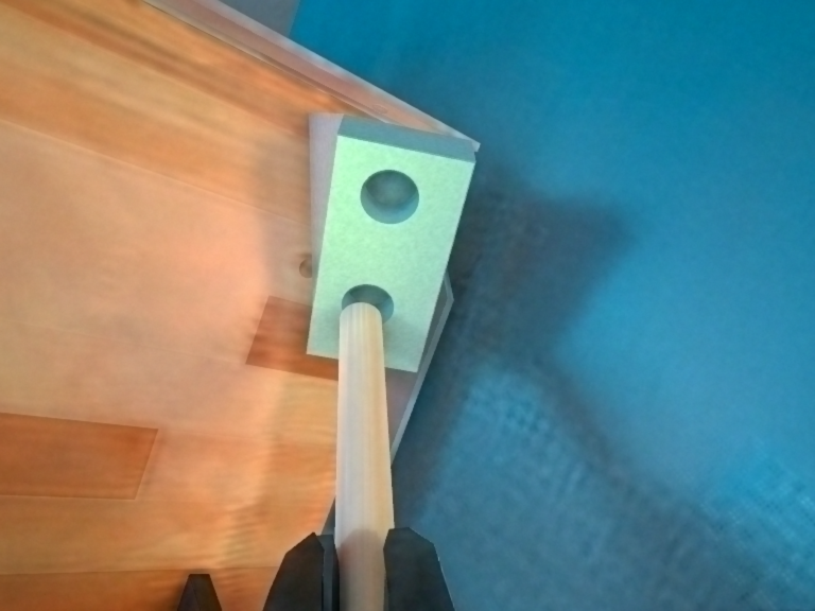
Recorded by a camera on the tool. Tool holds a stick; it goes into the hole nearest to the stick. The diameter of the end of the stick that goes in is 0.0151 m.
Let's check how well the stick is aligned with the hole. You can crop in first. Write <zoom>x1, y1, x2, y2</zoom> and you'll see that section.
<zoom>280, 250, 450, 420</zoom>
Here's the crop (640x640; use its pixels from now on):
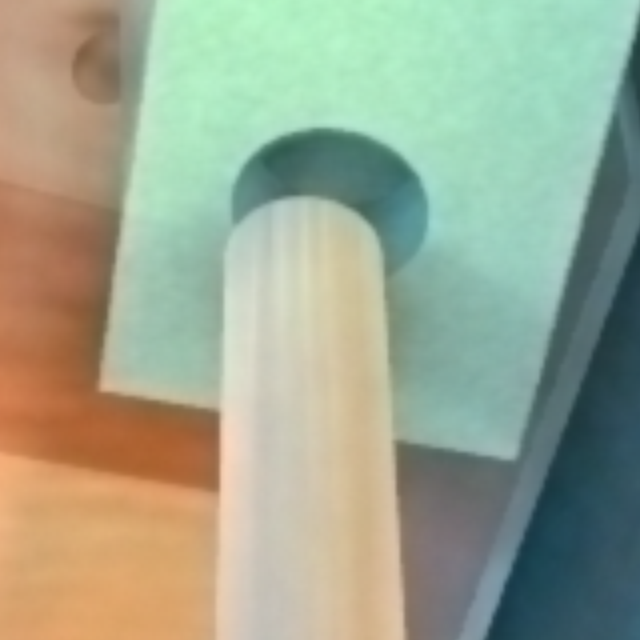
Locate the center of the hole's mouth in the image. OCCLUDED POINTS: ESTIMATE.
(329, 211)
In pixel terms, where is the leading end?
(303, 255)
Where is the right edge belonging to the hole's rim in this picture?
(428, 225)
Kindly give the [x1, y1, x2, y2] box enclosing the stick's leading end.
[225, 194, 381, 314]
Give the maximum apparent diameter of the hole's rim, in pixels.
199 px
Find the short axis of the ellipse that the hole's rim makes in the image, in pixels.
162 px
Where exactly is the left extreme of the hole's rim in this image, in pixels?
(231, 197)
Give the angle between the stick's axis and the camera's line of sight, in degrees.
40 degrees
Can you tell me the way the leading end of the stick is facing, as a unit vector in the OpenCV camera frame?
[-0.06, -0.62, 0.78]
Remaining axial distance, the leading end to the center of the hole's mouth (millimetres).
1.8 mm
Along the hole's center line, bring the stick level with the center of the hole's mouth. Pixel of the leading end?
(305, 244)
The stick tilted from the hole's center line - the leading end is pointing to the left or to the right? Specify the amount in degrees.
left, 5 degrees
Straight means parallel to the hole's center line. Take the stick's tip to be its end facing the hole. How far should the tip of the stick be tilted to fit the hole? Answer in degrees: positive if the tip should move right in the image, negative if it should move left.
+5°
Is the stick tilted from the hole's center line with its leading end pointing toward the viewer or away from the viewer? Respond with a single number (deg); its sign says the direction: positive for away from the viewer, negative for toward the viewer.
-4
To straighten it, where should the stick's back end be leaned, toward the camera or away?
It should be leaned toward the camera.
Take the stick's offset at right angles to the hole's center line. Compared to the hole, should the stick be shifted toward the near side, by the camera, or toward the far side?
Toward the near side, 4.3 mm.
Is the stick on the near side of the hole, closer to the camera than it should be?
No
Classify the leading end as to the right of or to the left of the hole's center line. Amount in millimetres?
left, 1.9 mm
